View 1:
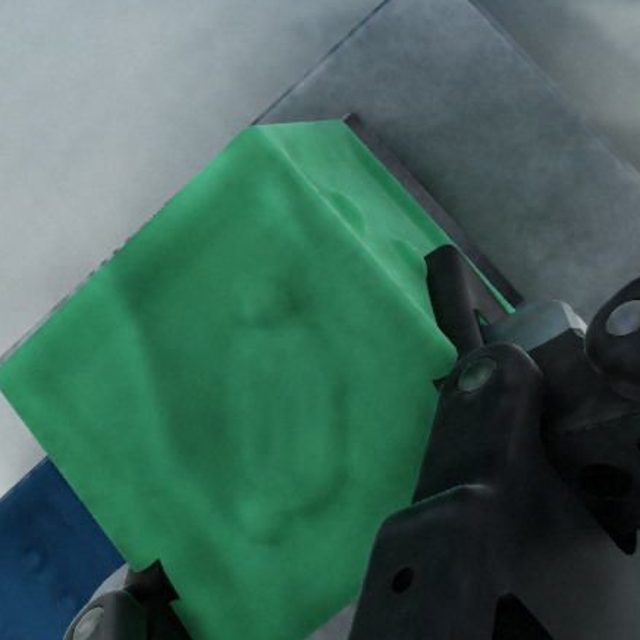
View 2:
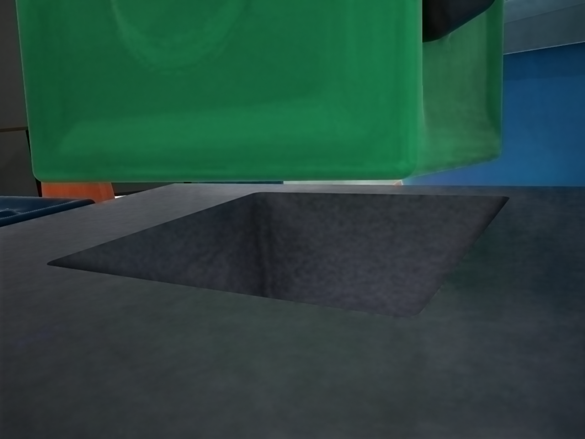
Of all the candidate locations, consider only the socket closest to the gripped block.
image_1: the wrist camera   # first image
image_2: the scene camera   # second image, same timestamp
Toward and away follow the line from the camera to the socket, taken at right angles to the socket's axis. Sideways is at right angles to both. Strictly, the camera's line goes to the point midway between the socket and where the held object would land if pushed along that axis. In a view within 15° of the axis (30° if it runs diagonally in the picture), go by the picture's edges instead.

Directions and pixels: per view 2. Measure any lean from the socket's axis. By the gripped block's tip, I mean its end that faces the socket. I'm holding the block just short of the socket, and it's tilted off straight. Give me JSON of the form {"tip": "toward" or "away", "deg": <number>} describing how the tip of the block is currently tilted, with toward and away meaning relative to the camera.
{"tip": "toward", "deg": 6}
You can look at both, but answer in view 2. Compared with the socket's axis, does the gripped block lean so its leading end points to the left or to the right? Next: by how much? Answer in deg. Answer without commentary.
Left, 3°
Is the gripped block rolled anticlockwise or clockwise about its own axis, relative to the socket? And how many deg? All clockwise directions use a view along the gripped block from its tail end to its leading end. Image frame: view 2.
Anticlockwise, 1°
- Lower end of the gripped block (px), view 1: (331, 324)
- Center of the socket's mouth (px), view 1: (342, 309)
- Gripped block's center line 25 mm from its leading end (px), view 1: (295, 359)
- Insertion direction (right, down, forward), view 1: [0.23, -0.07, 0.97]
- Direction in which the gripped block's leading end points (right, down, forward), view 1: [0.30, 0.01, 0.95]
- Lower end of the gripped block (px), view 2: (293, 171)
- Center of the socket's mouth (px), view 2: (300, 226)
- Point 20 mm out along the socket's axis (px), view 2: (289, 99)
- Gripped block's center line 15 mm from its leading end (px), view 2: (289, 73)
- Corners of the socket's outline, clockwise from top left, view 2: (41, 264), (256, 191), (511, 196), (414, 319)
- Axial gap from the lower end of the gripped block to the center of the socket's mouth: 9.0 mm
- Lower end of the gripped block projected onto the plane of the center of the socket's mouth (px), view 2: (298, 226)
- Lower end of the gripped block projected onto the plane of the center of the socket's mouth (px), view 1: (338, 310)
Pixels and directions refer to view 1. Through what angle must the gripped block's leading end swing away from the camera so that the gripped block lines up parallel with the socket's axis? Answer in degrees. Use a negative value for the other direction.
-2
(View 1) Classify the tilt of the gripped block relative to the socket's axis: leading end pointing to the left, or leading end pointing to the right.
Right
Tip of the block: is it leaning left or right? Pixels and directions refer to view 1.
Right.
